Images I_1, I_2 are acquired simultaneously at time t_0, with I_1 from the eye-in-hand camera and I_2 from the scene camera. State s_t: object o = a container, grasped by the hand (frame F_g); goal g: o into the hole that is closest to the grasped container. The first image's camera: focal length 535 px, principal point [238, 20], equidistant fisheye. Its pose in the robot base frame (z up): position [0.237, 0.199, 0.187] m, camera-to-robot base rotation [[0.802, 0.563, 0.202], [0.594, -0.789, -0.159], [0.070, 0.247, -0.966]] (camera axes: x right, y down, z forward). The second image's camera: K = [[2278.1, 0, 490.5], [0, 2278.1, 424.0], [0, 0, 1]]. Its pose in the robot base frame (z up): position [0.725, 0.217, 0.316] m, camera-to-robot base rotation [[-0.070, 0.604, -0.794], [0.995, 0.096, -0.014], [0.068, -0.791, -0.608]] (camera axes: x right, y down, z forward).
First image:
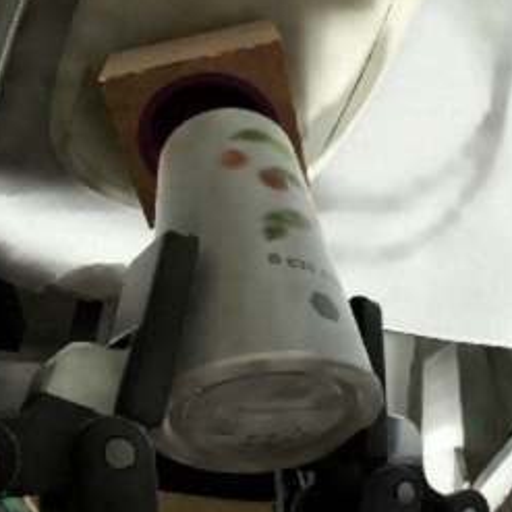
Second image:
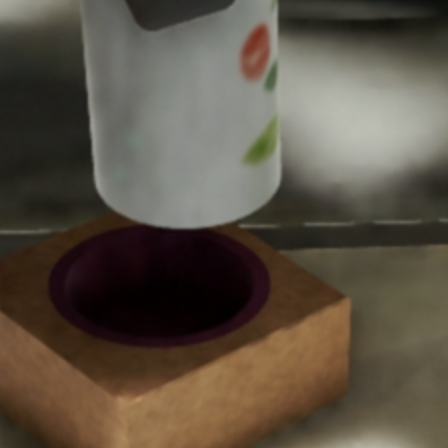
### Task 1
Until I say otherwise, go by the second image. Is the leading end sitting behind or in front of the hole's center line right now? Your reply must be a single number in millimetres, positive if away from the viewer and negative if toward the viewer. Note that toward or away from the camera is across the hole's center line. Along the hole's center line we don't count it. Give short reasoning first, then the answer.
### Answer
The second image: leading end at [188, 176], hole at [160, 283]
The first image: leading end at [227, 168], hole at [208, 139]
Let g be the gap along the axis, d the offset away from the second image's camera, and s the offset to the right in the second image
s ≈ 6.9 mm
In the second image it looks 23.8 mm out along the axis: 0.83 g + 0.56 d = 23.8
In the first image it looks 5.2 mm across the axis (right is positive): -0.89 d + 0.45 s = 5.2
Solving: g = 30.3 mm, d = -2.4 mm
Final answer: -2.4
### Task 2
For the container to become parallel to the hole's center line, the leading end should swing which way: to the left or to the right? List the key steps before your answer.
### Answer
Leading end at [188, 176]
30 mm back along its center line: [182, 60]
If it were straight, that would be at [186, 57]
The difference has a component of 4.4 px to the left
At about 4.68 px/mm, that's 4.4 / 4.68 = 0.9 mm
Its tail end leans asin(0.9 / 30) = 2° that way, so its leading end points to the right
Final answer: left
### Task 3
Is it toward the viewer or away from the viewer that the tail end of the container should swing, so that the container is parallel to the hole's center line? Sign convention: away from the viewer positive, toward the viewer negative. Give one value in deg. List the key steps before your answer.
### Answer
If it were straight, the container would be seen about 58° from end-on
It's seen about 56° from end-on
Its tail end leans 58 - 56 = 2° toward the viewer, so its leading end points away from the viewer
Final answer: 2
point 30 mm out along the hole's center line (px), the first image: [210, 183]
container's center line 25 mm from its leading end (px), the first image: [234, 219]
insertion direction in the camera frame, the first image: [-0.07, -0.25, 0.97]
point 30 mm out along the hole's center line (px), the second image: [157, 172]
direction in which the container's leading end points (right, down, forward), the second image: [-0.04, 0.77, 0.64]
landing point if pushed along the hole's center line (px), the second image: [190, 288]
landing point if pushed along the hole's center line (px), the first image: [223, 125]
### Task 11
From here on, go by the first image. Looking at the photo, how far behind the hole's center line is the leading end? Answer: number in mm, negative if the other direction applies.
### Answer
-4.9
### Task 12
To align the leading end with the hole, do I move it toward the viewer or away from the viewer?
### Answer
away
